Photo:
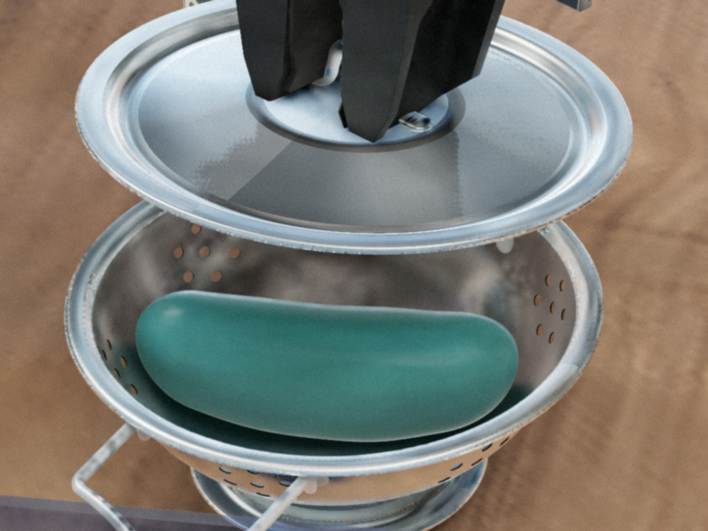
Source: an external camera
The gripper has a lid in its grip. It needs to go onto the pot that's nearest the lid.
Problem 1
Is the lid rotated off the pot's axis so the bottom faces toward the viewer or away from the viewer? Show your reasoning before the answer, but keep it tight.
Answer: If it were straight, the lid would be seen about 57° from end-on
It's seen about 62° from end-on
Its tail end leans 62 - 57 = 5° away from the viewer, so its bottom points toward the viewer
=> toward

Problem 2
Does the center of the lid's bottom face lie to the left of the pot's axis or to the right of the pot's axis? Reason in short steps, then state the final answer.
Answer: Bottom at [354, 121], pot at [334, 295]
Gap along the axis ≈ 34.5 mm
Pushed straight on, it lands at [358, 274]
Its miss has a component of 24.5 px to the right
Scale that way ≈ 5.32 px/mm
Offset = 24.5 / 5.32 = 4.6 mm
=> right

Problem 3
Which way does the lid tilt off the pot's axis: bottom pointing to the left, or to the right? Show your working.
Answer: Bottom at [354, 121]
10 mm back along its center line: [357, 71]
If it were straight, that would be at [353, 74]
The difference has a component of 4.0 px to the right
At about 5.58 px/mm, that's 4.0 / 5.58 = 0.7 mm
Its tail end leans asin(0.7 / 10) = 4° that way, so its bottom points to the left
=> left

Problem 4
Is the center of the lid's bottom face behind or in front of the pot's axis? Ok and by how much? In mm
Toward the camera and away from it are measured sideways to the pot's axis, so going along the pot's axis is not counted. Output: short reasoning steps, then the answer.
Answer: Bottom at [354, 121], pot at [334, 295]
Gap along the axis ≈ 34.5 mm
Pushed straight on, it lands at [358, 274]
Its miss has a component of 20.5 px away from the viewer
Scale that way ≈ 3.15 px/mm
Offset = 20.5 / 3.15 = 6.5 mm
=> behind, 6.5 mm
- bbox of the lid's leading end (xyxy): [78, 1, 630, 261]
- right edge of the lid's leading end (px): [628, 131]
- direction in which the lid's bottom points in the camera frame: [-0.05, 0.84, 0.53]
